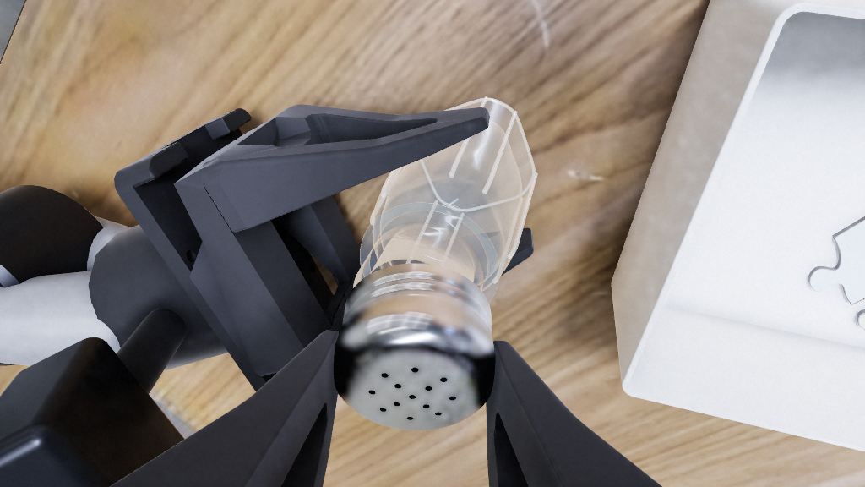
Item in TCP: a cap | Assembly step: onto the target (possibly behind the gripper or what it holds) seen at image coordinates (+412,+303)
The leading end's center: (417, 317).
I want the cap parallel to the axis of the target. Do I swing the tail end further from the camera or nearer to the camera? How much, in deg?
nearer, 4°

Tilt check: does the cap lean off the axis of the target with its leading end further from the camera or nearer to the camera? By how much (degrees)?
nearer, 4°
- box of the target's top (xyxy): [353, 249, 475, 352]
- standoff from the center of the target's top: 5 mm
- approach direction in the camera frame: [0.22, -0.50, 0.84]

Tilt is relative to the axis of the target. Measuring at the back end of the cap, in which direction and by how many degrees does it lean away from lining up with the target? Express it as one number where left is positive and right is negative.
-13°
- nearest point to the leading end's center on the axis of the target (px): (407, 316)
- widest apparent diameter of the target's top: 127 px
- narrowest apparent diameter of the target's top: 97 px

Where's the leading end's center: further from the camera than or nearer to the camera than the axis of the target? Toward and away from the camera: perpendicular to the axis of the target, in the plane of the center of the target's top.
nearer

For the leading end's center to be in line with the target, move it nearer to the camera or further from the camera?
further
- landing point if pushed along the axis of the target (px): (423, 304)
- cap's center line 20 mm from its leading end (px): (413, 391)
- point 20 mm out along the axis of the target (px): (388, 361)
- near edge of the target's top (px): (432, 254)
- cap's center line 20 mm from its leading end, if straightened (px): (393, 380)
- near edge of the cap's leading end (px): (441, 266)
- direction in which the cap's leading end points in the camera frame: [0.03, -0.63, 0.78]
